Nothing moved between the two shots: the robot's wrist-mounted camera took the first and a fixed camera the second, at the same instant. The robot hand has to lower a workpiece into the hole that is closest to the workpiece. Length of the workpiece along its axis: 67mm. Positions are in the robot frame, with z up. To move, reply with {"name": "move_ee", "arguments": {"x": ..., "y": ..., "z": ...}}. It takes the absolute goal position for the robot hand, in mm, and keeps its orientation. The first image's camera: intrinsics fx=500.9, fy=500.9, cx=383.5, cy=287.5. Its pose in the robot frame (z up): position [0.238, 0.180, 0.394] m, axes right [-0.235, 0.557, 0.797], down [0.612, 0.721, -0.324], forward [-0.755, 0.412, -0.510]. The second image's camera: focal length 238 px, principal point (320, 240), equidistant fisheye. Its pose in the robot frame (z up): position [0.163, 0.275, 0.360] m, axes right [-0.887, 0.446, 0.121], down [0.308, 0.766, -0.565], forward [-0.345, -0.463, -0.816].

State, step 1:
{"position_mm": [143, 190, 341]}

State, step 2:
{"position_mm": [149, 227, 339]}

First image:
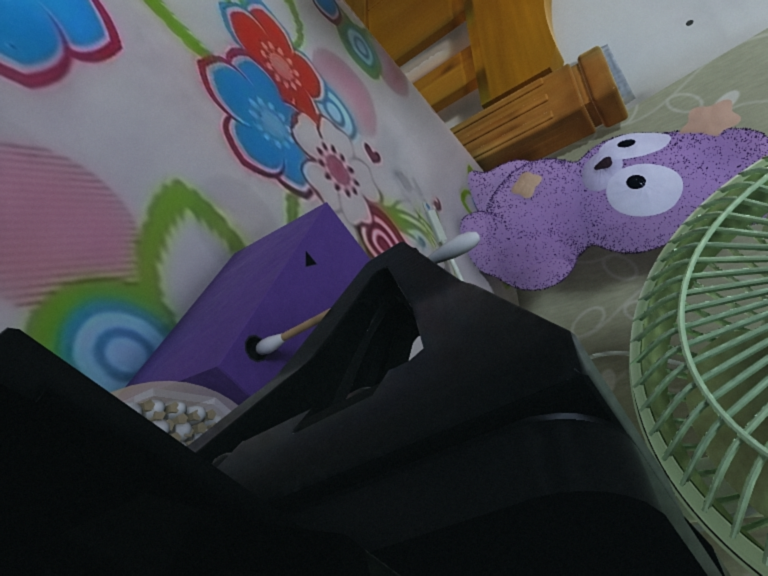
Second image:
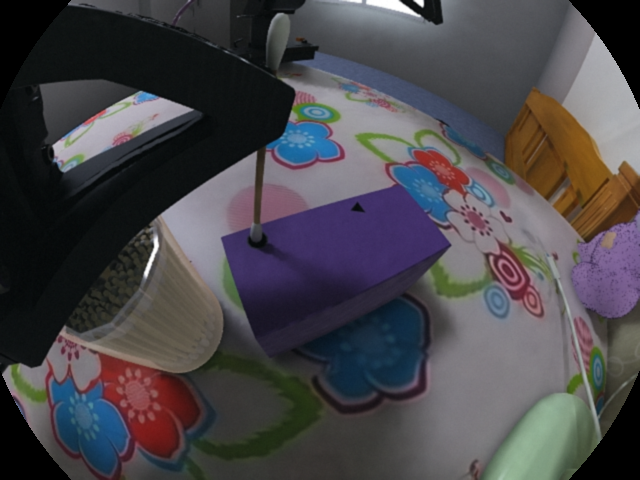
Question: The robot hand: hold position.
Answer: {"name": "move_ee", "arguments": {"x": 149, "y": 227, "z": 339}}
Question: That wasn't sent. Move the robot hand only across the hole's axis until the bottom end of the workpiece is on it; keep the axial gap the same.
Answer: {"name": "move_ee", "arguments": {"x": 148, "y": 226, "z": 339}}
